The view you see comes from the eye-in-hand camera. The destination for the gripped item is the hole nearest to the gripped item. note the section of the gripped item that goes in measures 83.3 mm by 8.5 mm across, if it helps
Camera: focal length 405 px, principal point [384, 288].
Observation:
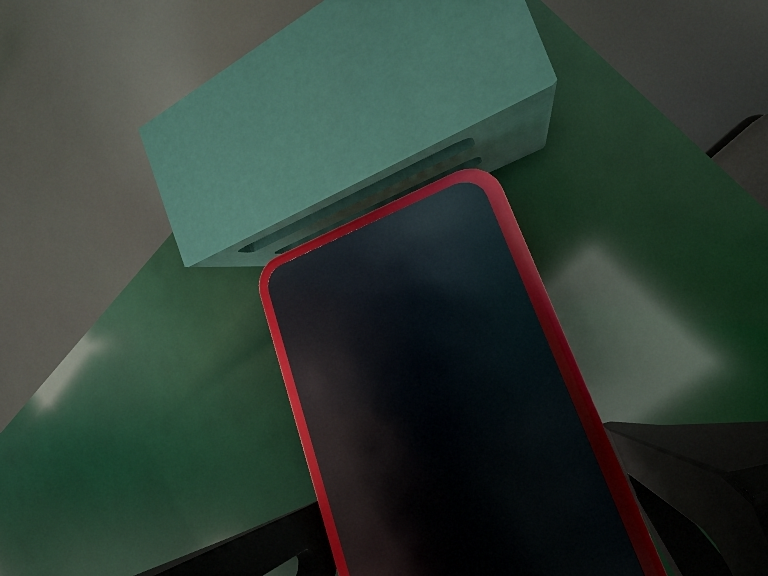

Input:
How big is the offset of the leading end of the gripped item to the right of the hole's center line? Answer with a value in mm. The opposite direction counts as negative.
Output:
3
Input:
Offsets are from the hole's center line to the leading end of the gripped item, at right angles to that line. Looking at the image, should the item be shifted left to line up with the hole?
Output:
Yes
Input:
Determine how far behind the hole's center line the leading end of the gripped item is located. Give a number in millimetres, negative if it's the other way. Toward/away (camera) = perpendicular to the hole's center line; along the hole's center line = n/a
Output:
0
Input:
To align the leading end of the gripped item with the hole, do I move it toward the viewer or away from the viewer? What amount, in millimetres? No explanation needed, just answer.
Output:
0 mm
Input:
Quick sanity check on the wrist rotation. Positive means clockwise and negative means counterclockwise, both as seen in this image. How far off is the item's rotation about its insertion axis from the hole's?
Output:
2°
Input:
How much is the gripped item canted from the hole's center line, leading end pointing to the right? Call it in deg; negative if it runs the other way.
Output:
1
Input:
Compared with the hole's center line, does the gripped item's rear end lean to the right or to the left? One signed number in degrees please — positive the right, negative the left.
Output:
-1
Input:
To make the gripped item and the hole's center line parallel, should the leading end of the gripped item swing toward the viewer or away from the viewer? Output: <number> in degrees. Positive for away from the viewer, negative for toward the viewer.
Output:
-7
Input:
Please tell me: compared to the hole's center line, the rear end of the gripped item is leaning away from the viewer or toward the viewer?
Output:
toward
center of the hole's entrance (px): [346, 202]
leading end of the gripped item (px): [362, 218]
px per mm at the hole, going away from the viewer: 0.9
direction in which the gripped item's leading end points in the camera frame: [-0.32, -0.93, 0.19]
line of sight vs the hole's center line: 74 deg
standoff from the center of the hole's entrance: 7 mm
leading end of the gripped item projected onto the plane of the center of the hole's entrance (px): [355, 198]
